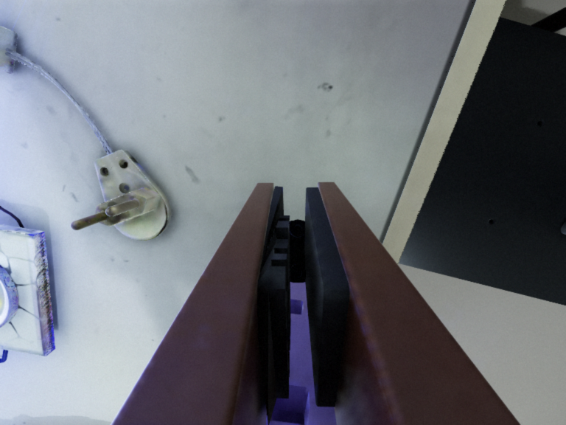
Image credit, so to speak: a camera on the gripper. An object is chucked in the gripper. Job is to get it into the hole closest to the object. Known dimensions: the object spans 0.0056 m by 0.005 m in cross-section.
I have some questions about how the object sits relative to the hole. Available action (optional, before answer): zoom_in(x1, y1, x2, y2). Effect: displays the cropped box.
zoom_in(80, 115, 390, 425)
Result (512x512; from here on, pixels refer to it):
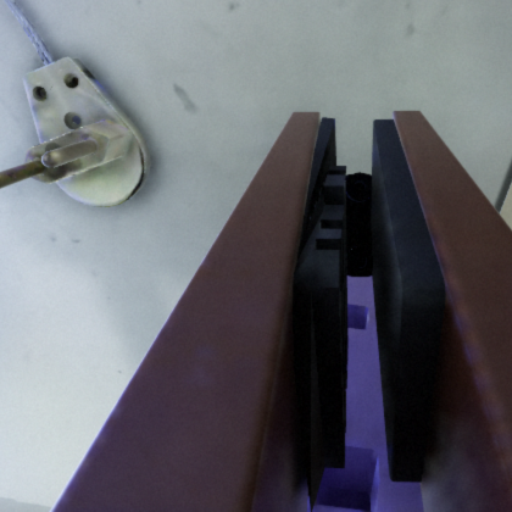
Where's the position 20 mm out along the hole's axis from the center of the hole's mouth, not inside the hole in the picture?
(363, 379)
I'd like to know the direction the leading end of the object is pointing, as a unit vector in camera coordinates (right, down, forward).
[0.00, 0.98, -0.21]
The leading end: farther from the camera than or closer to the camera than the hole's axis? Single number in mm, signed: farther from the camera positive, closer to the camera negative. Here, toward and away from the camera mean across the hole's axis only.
5
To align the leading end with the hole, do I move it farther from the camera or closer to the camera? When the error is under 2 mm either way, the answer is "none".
Closer
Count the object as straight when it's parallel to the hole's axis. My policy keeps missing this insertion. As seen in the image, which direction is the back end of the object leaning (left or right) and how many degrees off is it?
Left, 10.2 degrees
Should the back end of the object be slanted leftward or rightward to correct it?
It should be slanted rightward.
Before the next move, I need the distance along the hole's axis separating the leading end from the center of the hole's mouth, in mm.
35 mm
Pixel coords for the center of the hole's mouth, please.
(347, 474)
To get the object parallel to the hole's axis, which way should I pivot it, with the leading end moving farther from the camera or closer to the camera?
Farther
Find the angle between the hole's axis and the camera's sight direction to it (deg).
38.2°
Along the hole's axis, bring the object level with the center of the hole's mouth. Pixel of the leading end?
(335, 443)
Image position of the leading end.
(360, 277)
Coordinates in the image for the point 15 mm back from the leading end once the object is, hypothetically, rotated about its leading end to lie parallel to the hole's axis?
(373, 190)
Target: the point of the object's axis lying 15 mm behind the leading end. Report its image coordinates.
(359, 186)
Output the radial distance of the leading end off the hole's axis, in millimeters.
6 mm
